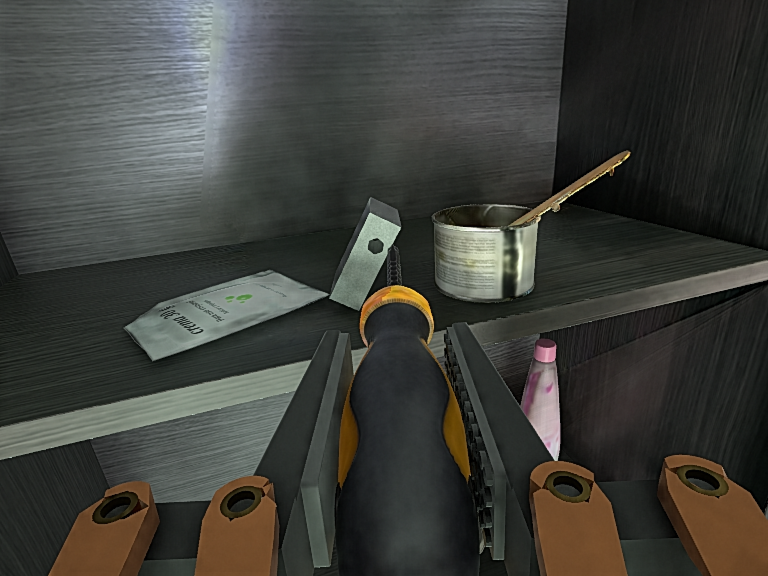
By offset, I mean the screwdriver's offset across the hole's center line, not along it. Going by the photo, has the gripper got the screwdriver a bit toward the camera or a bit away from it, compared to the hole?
A bit toward the camera, 7.5 mm.

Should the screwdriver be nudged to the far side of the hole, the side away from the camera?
Yes

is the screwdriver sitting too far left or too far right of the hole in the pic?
too far right

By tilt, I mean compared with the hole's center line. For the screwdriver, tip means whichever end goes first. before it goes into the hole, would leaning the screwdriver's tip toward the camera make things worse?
yes

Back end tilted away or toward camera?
away
